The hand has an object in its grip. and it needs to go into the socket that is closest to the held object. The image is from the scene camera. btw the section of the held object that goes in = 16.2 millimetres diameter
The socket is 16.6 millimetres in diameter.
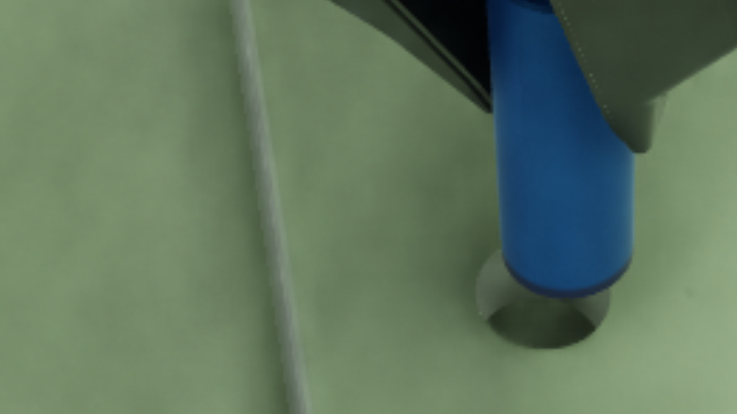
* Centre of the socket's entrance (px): (543, 292)
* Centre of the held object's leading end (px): (567, 248)
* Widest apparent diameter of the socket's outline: 133 px
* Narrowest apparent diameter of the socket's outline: 110 px
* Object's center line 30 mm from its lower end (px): (562, 80)
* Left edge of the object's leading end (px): (501, 246)
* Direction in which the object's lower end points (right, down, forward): [0.06, 0.62, 0.78]
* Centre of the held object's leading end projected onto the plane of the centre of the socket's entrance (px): (563, 302)
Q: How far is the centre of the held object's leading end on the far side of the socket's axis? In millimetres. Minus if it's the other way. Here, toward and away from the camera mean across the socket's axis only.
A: -1.3
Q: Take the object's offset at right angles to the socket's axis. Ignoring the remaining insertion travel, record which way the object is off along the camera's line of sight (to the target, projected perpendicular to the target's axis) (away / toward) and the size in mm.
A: Toward, 1.3 mm
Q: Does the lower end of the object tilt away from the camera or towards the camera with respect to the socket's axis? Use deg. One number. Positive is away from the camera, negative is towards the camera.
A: -2
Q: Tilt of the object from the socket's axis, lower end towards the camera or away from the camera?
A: Towards
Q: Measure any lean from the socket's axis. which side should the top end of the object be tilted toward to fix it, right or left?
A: right
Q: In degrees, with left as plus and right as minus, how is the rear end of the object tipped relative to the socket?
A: +4°
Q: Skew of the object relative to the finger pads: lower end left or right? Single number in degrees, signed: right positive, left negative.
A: 0
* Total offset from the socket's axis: 2.9 mm
